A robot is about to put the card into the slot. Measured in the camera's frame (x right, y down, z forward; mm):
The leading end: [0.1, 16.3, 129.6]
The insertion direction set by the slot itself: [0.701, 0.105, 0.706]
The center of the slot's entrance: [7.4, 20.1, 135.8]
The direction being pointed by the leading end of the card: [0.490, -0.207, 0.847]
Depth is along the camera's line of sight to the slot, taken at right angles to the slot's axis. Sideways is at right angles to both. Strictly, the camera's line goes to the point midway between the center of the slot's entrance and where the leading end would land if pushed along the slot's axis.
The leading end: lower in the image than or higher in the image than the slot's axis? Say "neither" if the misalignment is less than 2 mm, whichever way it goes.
Higher
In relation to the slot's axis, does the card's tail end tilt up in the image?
No
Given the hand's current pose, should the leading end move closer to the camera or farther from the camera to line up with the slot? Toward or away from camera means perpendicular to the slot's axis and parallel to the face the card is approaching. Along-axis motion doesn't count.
Closer
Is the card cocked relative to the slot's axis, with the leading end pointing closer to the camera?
No
